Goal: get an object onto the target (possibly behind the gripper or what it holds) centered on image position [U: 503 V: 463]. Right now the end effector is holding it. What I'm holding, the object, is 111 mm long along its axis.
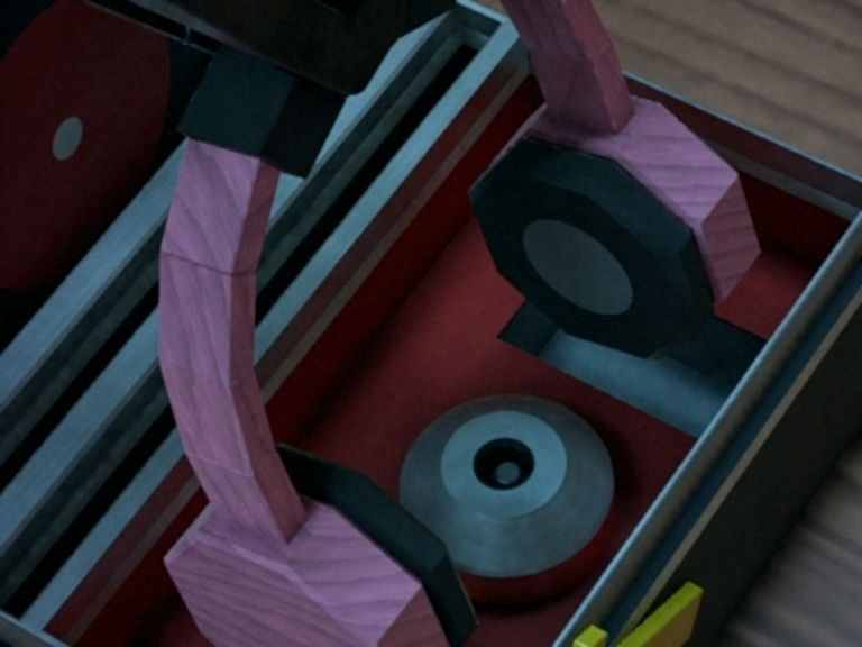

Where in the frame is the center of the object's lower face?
(507, 485)
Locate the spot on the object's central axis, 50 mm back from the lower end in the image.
(424, 282)
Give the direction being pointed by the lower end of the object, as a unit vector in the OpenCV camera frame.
[0.28, 0.68, 0.68]
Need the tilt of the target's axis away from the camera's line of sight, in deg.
32°
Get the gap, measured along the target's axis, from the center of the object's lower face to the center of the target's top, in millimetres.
12.5 mm
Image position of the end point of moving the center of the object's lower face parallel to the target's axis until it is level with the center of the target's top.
(512, 523)
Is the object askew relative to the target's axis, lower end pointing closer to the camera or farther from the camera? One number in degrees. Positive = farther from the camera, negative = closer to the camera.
-11
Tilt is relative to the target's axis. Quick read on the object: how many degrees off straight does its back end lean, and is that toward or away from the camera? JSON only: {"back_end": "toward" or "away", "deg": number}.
{"back_end": "away", "deg": 11}
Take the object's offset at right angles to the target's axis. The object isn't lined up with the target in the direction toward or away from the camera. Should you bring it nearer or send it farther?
Farther
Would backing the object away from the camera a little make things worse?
No
